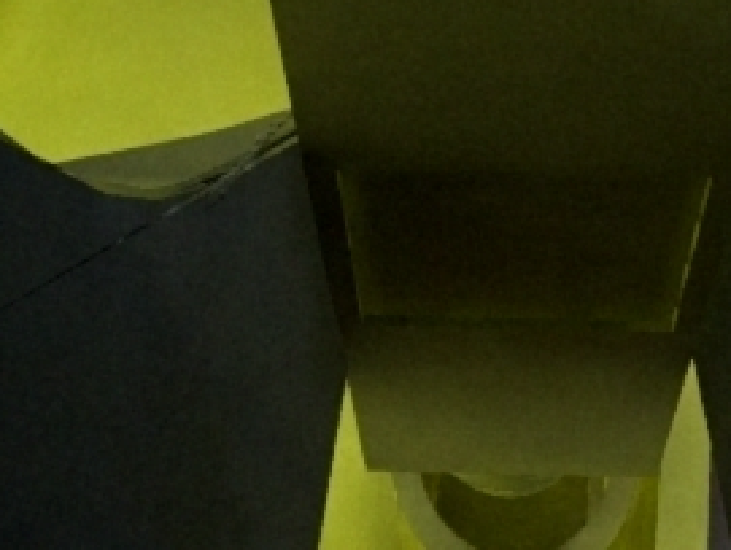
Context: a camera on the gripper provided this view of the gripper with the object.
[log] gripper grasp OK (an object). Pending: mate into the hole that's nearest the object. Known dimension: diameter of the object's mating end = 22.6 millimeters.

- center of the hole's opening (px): (514, 447)
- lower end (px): (510, 408)
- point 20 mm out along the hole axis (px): (517, 385)

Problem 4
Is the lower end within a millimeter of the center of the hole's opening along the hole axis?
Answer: no
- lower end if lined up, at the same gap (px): (515, 422)

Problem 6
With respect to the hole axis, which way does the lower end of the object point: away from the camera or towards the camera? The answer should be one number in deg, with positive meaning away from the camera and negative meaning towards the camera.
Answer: 1

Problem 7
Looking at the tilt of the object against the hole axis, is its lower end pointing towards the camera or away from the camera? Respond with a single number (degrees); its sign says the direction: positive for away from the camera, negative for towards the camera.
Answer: 1

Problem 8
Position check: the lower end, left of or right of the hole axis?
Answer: left

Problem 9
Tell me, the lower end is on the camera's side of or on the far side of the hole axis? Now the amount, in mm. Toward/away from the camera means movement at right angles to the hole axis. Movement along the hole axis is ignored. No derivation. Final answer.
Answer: 1.6 mm to the far side

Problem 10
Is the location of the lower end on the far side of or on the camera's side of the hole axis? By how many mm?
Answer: 1.6 mm to the far side
